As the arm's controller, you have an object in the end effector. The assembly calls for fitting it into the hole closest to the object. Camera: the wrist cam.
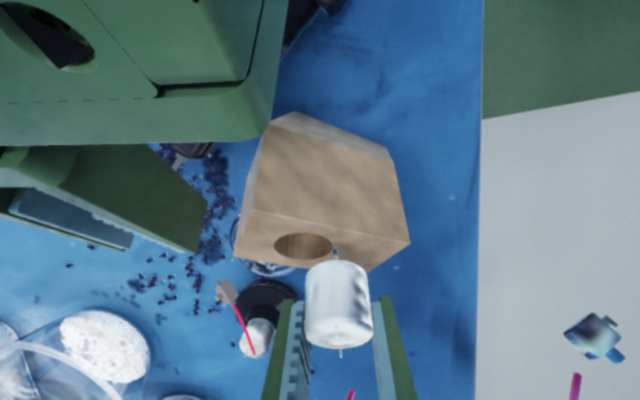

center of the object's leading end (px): x=335, y=249
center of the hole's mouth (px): x=303, y=247
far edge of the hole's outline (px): x=304, y=259
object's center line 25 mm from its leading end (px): x=337, y=305
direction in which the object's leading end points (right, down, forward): [0.01, -0.69, 0.73]
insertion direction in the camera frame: [0.00, -0.81, 0.59]
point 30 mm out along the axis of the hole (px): x=301, y=317
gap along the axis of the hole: 4 mm
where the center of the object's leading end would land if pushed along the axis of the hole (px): x=334, y=241

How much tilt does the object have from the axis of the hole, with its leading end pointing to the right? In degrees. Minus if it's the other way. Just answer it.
1

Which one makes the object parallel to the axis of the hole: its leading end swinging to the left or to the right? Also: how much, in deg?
1 deg left

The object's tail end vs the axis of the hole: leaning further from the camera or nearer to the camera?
nearer

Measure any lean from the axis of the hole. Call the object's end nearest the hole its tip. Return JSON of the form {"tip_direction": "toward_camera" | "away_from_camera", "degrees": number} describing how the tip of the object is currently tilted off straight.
{"tip_direction": "away_from_camera", "degrees": 11}

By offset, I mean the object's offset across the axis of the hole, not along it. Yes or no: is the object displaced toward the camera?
Yes

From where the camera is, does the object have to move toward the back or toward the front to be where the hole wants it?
back
